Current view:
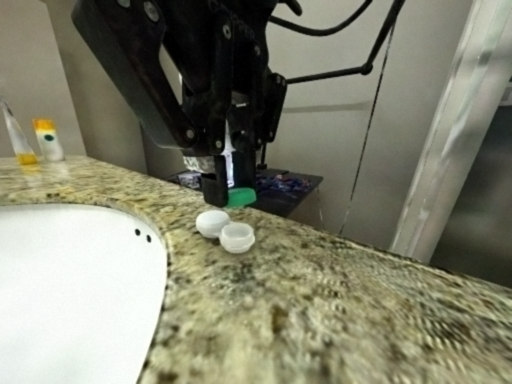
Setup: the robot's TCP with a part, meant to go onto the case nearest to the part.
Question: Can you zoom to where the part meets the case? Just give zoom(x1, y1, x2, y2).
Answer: zoom(190, 160, 290, 260)
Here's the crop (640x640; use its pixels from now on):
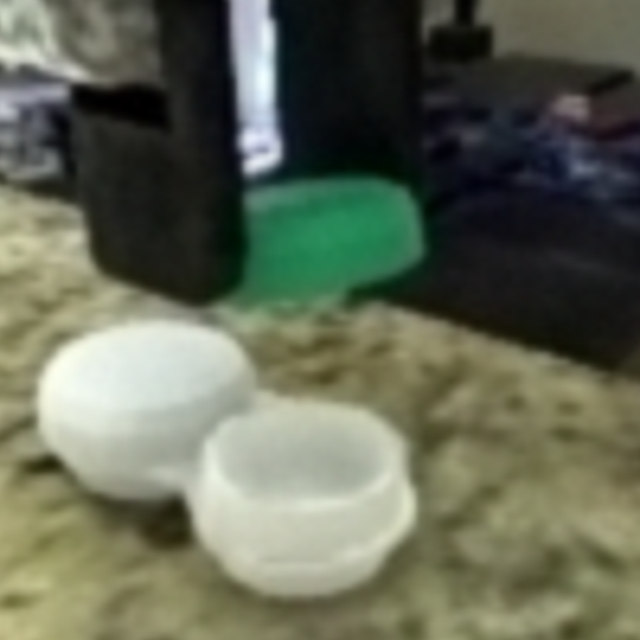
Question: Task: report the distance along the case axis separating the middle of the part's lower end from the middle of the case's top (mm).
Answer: 24.0 mm
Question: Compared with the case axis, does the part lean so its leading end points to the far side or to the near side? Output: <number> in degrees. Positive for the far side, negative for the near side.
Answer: -10.0
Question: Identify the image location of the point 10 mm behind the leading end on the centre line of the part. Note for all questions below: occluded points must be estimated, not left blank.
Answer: (289, 195)
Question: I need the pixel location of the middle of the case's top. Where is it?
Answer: (304, 448)
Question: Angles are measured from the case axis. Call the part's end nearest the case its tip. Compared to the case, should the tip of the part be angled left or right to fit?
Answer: Left.
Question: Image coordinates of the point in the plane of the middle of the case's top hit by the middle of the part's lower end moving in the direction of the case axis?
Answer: (301, 437)
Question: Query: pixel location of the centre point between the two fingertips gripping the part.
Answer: (272, 248)
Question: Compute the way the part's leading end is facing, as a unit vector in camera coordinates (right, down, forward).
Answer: [0.14, 0.98, 0.15]
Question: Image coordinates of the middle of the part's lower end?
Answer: (302, 271)
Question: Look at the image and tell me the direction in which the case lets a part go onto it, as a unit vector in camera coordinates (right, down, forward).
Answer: [-0.04, 0.95, 0.31]
